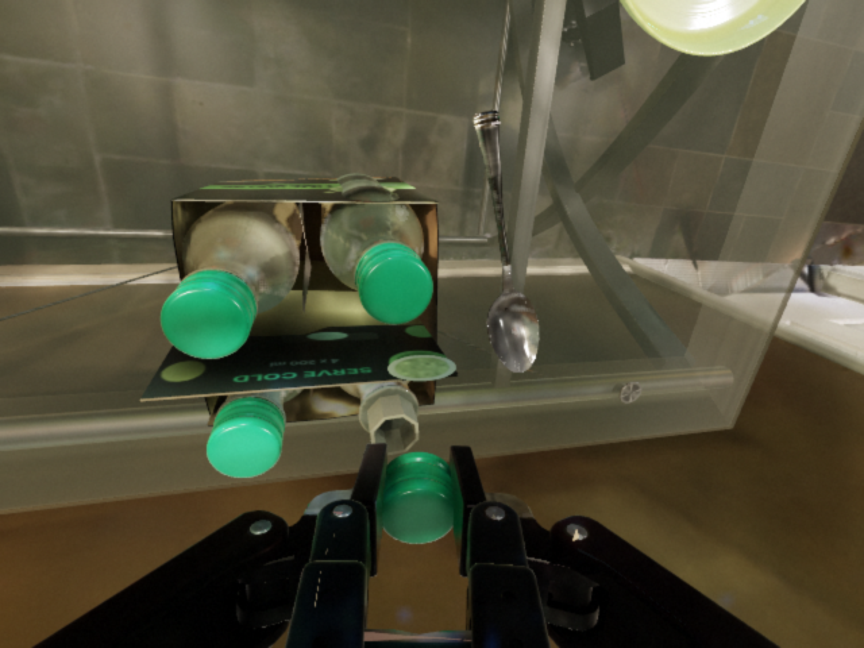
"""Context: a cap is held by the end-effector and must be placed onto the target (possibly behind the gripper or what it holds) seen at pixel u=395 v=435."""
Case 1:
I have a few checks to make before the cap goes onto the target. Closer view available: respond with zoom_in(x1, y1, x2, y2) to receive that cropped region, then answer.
zoom_in(300, 370, 480, 550)
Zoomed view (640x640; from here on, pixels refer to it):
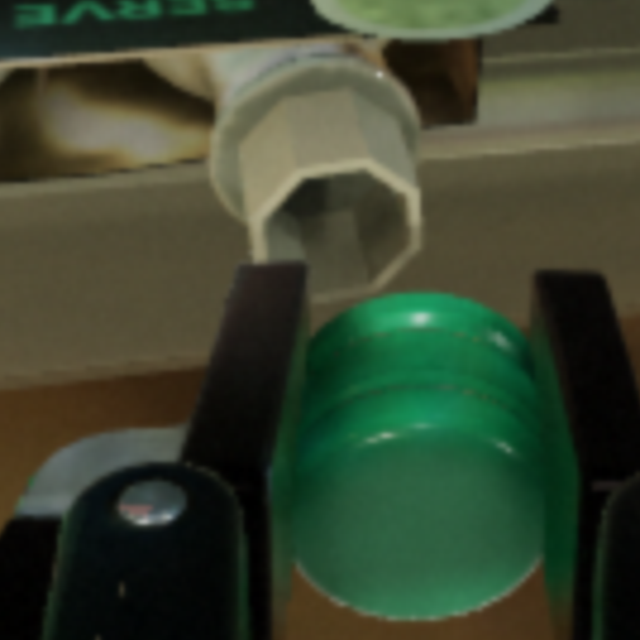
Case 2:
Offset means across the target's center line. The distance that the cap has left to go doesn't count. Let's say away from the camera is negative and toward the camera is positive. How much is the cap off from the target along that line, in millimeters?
-2.9 mm
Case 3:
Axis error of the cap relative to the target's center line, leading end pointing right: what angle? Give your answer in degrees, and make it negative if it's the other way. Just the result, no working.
12
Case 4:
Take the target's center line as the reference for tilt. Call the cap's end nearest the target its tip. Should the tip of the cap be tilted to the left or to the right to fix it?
The tip should be tilted to the left.
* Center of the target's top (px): [337, 233]
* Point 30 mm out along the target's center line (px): [388, 438]
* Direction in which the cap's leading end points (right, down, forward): [-0.03, -0.42, 0.91]
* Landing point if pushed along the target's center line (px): [376, 242]
